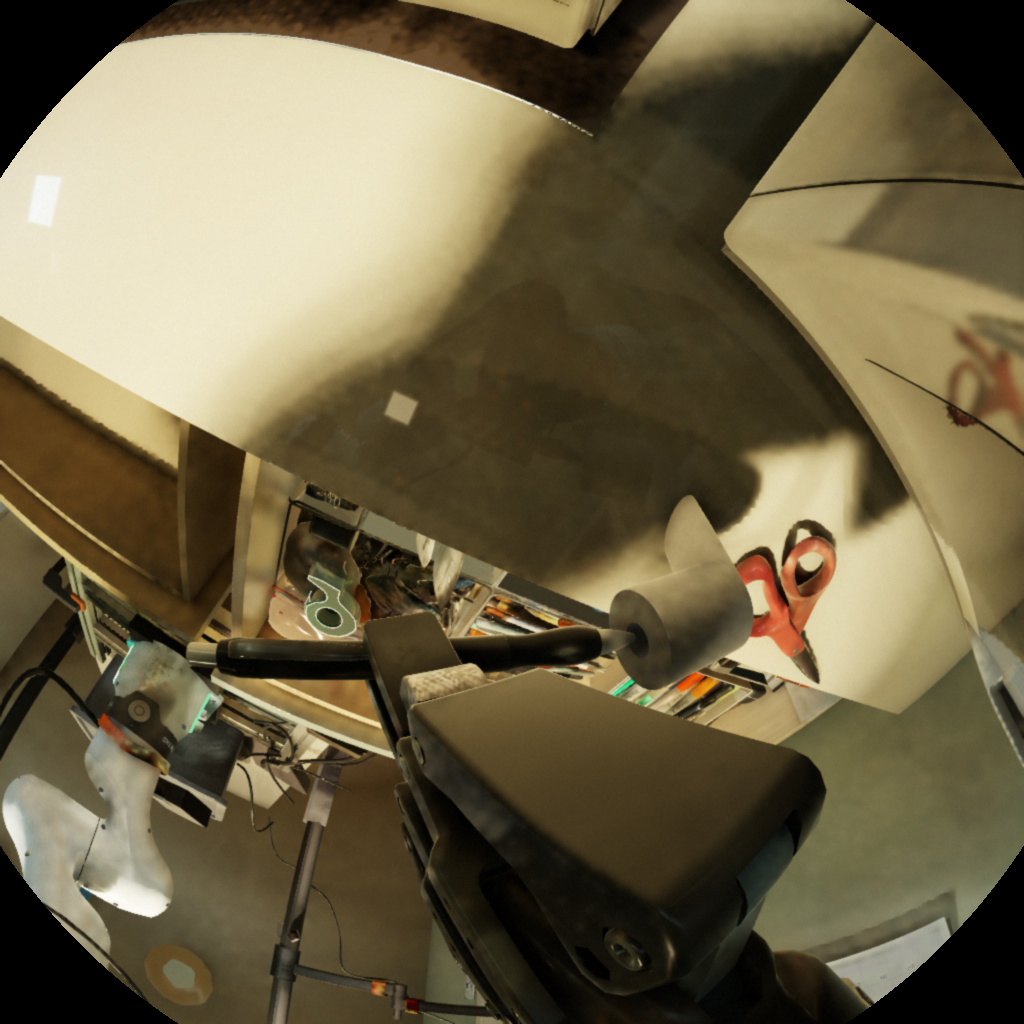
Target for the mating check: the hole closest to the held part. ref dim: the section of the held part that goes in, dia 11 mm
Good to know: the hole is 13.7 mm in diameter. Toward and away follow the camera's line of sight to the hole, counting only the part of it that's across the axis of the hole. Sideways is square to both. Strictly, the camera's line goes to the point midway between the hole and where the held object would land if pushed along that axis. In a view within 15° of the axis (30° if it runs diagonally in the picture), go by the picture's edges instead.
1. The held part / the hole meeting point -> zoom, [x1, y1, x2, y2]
[530, 560, 660, 690]
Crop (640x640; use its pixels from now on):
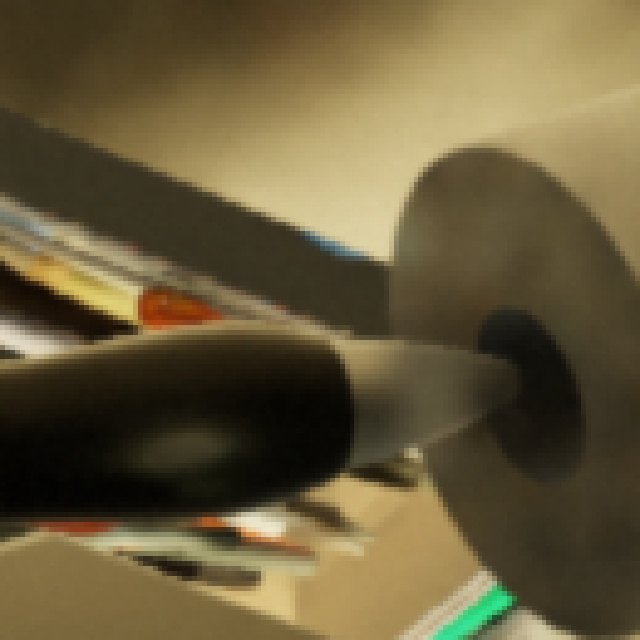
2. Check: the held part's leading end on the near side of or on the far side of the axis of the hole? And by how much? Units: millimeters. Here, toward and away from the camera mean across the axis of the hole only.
0.1 mm to the far side
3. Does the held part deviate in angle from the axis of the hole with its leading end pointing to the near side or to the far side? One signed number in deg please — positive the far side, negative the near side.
5
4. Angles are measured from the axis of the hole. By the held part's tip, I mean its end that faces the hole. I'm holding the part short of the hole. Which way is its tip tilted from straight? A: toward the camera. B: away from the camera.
B
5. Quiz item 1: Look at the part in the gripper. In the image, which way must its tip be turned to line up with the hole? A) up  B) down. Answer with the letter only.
A
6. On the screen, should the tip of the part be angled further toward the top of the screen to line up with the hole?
Yes
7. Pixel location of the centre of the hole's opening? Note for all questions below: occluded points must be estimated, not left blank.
[528, 397]
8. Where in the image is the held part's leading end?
[513, 379]
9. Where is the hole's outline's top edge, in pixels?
[496, 309]
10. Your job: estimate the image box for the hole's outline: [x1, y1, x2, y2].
[474, 307, 585, 487]
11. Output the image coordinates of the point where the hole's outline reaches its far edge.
[484, 414]
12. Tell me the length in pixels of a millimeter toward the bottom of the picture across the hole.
13.7
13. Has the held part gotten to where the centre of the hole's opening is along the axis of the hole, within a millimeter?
Yes
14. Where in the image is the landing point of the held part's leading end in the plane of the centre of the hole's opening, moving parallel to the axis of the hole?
[519, 377]
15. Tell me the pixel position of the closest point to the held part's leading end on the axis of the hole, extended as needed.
[521, 400]
